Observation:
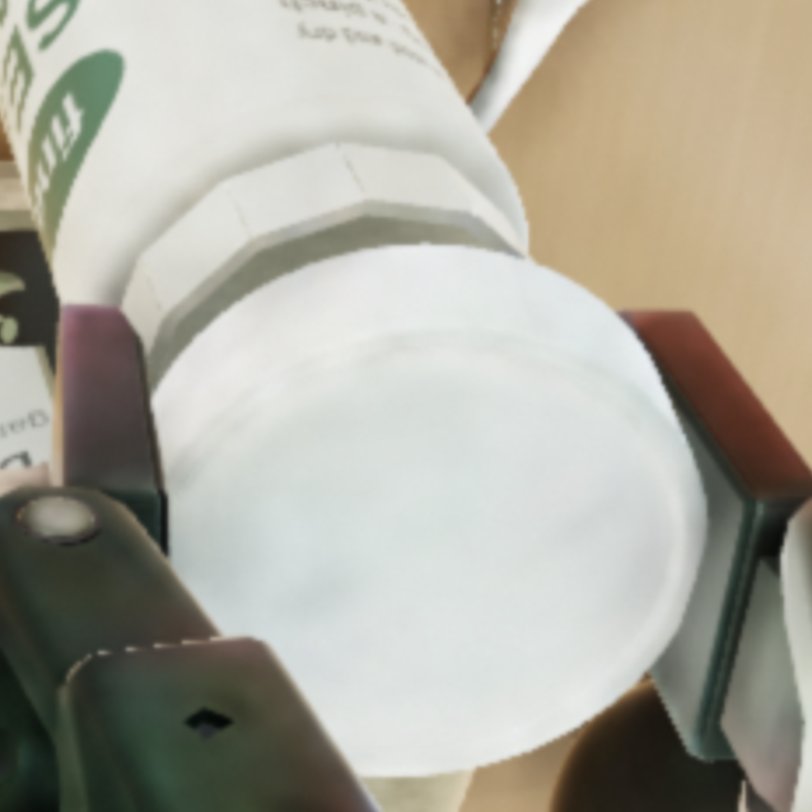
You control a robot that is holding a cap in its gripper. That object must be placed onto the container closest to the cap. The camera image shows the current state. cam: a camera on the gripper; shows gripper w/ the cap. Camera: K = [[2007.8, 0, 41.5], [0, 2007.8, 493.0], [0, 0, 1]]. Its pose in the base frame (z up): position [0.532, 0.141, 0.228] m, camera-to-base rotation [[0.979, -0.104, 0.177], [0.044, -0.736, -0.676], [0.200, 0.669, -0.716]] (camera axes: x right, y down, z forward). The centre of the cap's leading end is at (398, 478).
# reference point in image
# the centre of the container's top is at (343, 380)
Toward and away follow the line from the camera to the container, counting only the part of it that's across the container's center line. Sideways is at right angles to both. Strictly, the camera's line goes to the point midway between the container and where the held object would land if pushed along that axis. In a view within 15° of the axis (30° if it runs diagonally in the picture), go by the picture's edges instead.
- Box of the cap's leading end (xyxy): [130, 242, 669, 680]
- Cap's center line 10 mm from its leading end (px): (417, 556)
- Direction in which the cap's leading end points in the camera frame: [0.01, -0.58, 0.81]
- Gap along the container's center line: 13.1 mm
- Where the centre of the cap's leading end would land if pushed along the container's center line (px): (346, 372)
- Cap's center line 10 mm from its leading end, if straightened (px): (442, 567)
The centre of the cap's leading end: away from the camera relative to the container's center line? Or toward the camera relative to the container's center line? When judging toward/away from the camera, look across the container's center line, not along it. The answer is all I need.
Toward
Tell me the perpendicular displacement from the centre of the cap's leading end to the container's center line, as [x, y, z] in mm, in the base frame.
[-0.1, -0.8, 0.0]
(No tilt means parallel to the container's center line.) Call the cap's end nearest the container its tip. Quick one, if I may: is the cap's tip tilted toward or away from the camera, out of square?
Away
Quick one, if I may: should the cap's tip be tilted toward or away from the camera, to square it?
Toward
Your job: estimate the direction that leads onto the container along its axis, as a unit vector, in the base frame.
[0.00, 0.00, -1.00]
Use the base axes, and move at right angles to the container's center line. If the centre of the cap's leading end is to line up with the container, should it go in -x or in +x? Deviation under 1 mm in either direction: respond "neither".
neither
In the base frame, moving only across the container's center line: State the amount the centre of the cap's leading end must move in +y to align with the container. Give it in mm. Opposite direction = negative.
-0.8
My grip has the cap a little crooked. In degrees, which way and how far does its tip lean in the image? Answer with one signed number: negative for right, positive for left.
-7°
